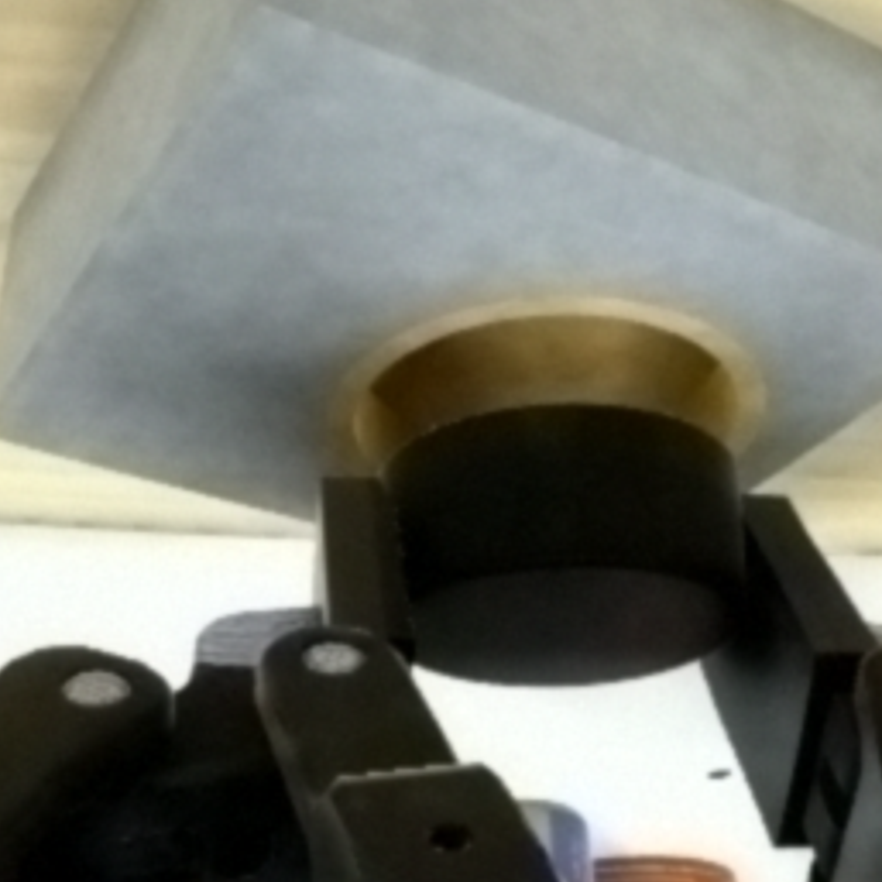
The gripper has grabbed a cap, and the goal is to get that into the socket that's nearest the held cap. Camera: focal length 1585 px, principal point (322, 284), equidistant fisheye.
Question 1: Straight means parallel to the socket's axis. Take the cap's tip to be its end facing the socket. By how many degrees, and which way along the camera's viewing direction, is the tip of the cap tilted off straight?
3° toward the camera
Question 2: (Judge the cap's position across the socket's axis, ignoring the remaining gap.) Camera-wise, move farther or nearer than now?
Farther
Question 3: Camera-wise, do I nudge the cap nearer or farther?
farther
